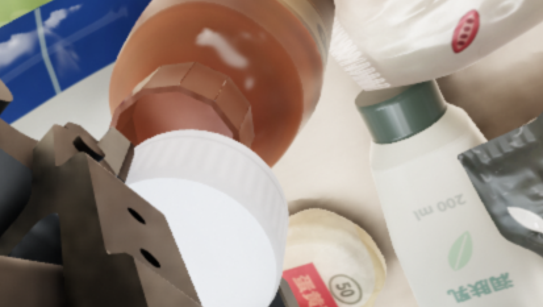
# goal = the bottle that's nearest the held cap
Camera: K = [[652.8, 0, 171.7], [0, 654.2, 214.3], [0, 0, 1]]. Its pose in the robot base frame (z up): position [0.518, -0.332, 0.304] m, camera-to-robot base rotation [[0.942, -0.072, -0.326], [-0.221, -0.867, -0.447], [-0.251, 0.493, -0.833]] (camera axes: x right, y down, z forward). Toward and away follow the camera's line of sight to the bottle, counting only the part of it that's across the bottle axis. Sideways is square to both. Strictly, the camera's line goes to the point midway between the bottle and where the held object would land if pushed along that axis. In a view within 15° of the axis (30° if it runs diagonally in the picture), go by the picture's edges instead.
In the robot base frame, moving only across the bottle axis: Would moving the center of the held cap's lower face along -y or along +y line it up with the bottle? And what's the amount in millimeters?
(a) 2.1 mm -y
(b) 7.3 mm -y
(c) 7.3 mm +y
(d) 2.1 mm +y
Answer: c
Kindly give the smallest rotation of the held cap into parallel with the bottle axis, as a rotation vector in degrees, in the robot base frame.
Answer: [0, -2, 0]
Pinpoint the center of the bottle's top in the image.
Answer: (172, 153)
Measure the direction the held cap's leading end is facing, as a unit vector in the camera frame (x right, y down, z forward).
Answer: [0.21, -0.49, 0.84]
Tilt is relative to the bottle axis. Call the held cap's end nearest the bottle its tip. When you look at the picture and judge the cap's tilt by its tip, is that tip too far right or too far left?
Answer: The tip is too far left.
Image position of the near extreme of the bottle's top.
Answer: (202, 94)
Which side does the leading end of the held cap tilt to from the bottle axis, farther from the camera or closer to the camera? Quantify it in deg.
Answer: Farther, 1 deg
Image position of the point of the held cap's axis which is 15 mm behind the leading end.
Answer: (183, 249)
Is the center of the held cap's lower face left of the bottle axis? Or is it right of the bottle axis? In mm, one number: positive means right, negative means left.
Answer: 10.7
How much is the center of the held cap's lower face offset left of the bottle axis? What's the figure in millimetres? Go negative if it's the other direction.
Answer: -10.7
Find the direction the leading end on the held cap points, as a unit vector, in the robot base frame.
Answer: [-0.04, 0.00, -1.00]
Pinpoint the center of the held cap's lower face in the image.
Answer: (197, 211)
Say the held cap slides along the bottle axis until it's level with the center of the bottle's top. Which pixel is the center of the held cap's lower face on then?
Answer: (211, 178)
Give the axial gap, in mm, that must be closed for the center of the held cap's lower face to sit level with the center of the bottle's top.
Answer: 15.5 mm
